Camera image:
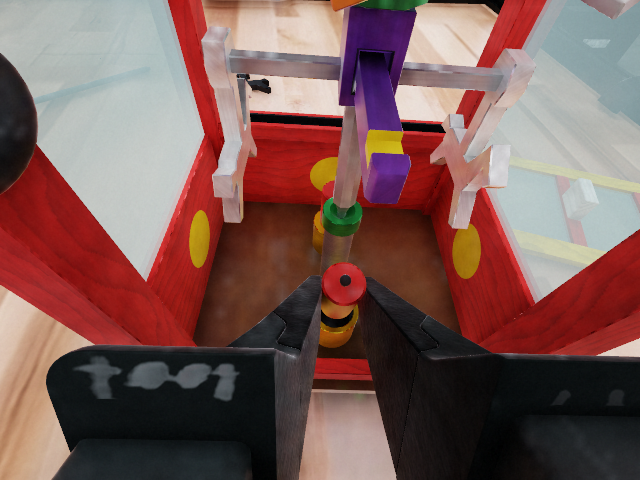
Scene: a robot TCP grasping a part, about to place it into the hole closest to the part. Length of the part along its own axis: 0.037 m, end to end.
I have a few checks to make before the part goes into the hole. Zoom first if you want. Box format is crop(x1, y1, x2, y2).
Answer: crop(270, 210, 420, 360)
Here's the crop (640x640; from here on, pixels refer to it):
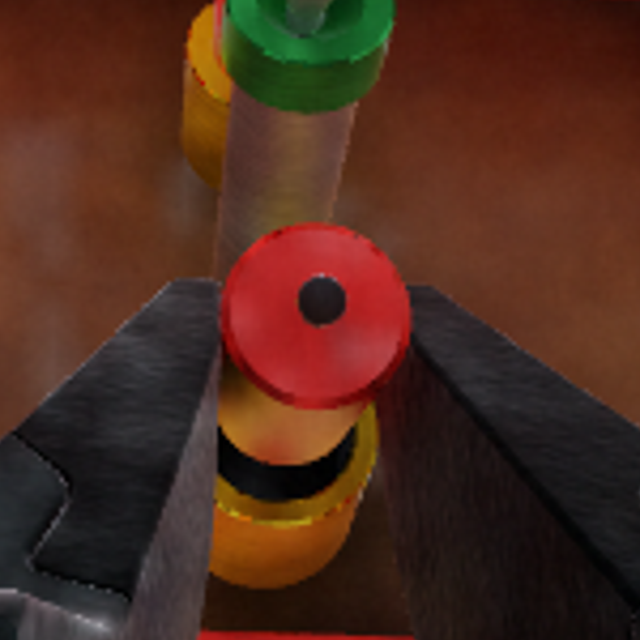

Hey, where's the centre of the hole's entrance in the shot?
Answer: [276, 425]

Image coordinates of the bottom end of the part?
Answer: [283, 391]

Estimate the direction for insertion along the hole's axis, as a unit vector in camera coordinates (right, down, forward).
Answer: [-0.06, 0.60, 0.80]

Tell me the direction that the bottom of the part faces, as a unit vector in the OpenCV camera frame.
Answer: [-0.03, 0.37, 0.93]

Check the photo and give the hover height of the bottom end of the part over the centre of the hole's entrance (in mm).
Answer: 4.3 mm

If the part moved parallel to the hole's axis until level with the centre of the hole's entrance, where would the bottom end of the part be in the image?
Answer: [279, 410]

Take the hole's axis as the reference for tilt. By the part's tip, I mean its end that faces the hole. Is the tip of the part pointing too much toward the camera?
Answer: No

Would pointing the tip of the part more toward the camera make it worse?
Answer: No

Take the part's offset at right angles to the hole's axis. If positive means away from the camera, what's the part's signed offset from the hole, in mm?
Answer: +1.5 mm

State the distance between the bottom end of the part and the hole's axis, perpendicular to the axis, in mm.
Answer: 1.5 mm
